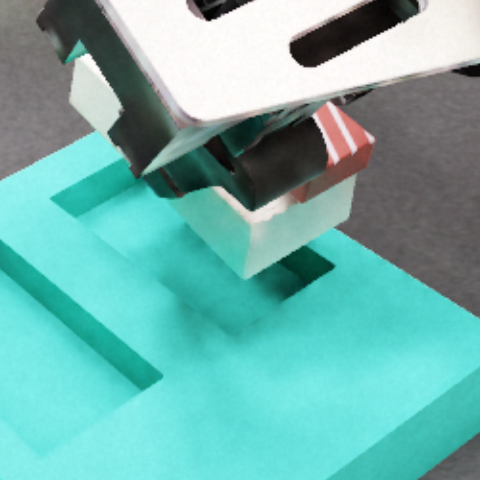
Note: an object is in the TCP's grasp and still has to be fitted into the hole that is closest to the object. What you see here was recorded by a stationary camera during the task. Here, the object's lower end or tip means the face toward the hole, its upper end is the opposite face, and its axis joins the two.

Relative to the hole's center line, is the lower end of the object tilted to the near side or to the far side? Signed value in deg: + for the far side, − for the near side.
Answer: 10
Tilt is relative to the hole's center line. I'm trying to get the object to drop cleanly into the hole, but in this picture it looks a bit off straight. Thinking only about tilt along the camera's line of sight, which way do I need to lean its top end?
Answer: Away from the camera
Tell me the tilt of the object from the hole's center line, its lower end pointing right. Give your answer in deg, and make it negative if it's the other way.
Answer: -9
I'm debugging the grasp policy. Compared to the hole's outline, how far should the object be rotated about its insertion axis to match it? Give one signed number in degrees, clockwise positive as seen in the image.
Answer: -2°
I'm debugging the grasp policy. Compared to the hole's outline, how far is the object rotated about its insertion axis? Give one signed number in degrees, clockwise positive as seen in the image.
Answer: 2°
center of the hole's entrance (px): [185, 230]
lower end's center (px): [202, 161]
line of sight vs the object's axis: 44°
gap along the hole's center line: 22.9 mm
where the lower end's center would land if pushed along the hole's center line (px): [204, 229]
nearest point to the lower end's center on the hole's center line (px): [182, 162]
